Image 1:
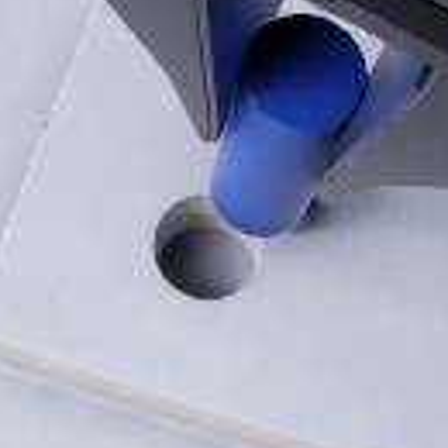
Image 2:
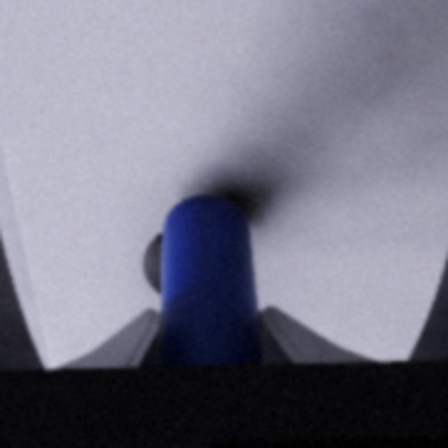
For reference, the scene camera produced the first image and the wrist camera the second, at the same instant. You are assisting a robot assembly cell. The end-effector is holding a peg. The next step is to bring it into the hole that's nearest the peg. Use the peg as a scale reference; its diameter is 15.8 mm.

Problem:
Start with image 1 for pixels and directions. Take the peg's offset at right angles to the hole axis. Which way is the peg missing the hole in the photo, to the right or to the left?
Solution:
It's missing it to the right.

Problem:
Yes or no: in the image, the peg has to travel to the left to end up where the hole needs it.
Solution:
Yes

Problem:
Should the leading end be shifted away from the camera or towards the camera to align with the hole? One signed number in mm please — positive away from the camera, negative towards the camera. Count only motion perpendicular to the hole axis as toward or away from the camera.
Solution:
-8.9

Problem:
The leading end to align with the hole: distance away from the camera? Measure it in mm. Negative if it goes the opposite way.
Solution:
-8.9

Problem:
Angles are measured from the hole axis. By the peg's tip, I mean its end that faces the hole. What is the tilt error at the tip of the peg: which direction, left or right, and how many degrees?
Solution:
Left, 4°

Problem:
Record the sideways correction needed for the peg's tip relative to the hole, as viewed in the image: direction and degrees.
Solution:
Right, 4°

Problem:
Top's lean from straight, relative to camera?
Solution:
5° toward the camera.

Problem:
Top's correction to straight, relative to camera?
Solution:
5° away from the camera.
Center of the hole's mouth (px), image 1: (207, 246)
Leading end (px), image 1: (259, 187)
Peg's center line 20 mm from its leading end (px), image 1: (275, 146)
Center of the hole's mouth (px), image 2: (187, 266)
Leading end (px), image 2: (206, 229)
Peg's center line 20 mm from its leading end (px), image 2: (209, 308)
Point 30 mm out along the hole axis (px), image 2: (172, 384)
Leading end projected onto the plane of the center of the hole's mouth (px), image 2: (207, 217)
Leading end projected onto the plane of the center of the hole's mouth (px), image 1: (258, 197)

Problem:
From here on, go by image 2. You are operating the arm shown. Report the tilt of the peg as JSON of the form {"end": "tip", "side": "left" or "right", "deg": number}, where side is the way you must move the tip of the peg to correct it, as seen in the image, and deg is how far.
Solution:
{"end": "tip", "side": "right", "deg": 6}

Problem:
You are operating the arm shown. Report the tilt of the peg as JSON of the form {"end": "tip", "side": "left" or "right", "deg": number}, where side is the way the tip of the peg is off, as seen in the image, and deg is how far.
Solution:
{"end": "tip", "side": "left", "deg": 6}
